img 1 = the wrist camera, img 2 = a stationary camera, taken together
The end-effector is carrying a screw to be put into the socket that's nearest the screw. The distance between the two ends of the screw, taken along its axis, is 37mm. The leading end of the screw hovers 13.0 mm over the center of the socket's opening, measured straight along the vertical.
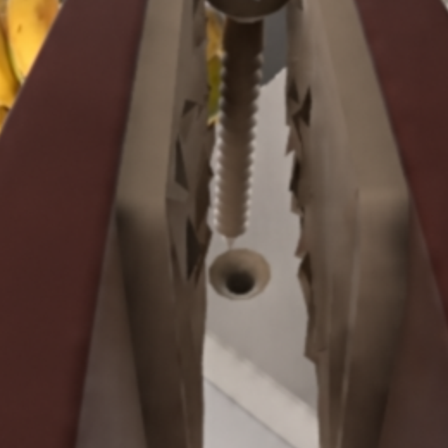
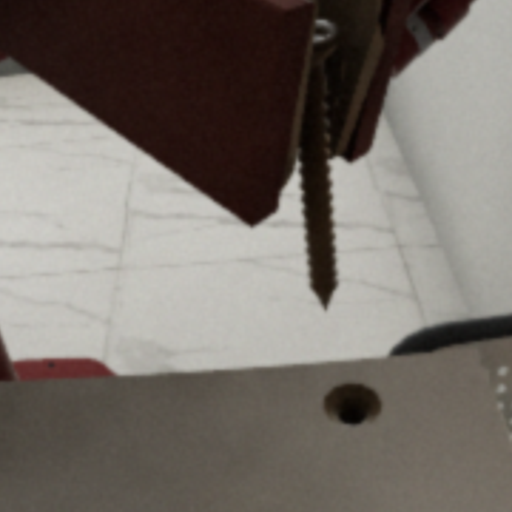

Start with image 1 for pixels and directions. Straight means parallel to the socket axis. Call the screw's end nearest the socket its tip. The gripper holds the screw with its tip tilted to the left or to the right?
The tip is tilted to the left.
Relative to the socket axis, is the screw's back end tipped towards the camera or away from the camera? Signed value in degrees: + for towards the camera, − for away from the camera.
1
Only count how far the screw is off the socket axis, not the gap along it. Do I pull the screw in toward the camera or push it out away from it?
Push it out away from the camera, 5.1 mm.
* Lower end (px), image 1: (229, 249)
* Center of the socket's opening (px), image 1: (239, 273)
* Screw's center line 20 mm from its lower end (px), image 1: (237, 125)
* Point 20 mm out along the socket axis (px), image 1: (231, 171)
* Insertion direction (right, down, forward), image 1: [0.05, 0.77, 0.64]
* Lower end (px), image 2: (325, 312)
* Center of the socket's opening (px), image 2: (352, 404)
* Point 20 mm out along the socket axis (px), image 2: (357, 288)
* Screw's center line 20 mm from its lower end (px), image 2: (315, 178)
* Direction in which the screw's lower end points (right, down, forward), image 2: [0.04, 0.75, 0.66]
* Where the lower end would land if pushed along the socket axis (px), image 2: (325, 383)
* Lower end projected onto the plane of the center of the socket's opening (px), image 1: (234, 310)
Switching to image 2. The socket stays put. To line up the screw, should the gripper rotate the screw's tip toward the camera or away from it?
Rotate the tip 4° toward the camera.
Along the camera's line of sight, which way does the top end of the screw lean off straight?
Toward the camera
